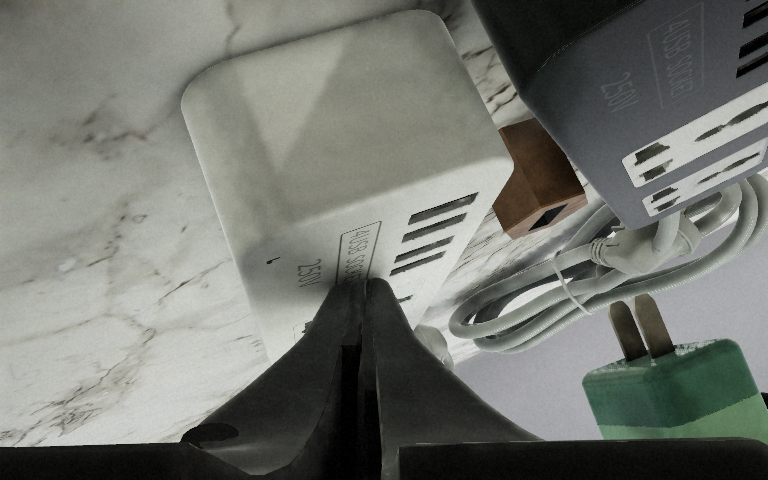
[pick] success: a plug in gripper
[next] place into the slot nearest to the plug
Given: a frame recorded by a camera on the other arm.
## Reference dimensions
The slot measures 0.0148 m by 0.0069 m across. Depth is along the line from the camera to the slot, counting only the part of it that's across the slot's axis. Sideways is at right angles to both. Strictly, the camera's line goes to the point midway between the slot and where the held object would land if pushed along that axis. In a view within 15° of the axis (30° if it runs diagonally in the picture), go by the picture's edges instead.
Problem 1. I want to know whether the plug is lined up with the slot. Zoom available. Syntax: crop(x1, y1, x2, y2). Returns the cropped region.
crop(398, 110, 768, 480)
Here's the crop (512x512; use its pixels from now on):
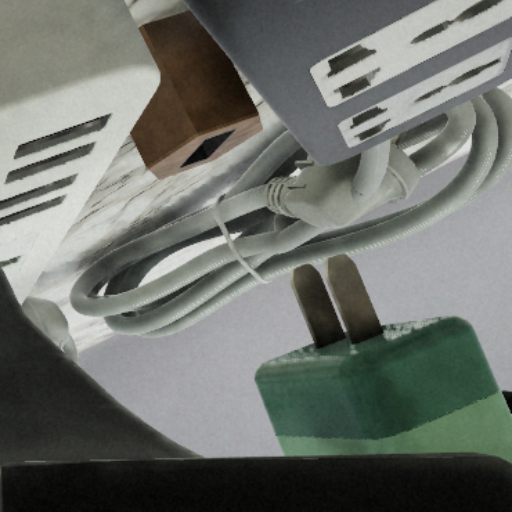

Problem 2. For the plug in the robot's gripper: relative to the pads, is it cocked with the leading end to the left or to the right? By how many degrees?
left, 0.4 deg

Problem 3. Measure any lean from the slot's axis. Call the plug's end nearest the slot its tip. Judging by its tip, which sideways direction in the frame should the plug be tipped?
Left

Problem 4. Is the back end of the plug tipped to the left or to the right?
left

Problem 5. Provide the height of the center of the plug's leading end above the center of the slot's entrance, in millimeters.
28.1 mm

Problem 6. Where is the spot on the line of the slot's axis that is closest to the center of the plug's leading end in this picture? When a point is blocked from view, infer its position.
(272, 279)

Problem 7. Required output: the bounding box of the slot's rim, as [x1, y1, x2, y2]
[178, 128, 236, 168]

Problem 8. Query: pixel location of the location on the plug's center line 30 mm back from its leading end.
(378, 413)

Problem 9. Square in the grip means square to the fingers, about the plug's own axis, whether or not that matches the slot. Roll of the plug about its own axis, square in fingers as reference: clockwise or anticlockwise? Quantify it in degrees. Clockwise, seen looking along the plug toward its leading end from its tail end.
clockwise, 1.2 deg

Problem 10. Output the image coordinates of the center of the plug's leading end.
(316, 261)

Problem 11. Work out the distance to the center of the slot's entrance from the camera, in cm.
19.5 cm

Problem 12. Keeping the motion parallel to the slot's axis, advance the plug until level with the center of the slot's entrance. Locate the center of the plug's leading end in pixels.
(250, 133)

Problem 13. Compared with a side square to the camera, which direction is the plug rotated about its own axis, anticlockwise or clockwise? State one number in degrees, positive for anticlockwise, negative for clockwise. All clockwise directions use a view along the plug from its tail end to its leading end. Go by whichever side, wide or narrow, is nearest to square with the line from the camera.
-30.7

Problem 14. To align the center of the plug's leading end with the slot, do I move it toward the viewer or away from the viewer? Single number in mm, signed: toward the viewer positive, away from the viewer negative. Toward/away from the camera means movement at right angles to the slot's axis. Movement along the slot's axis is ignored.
4.7

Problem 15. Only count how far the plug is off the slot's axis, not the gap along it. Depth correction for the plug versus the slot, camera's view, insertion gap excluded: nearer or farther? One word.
nearer
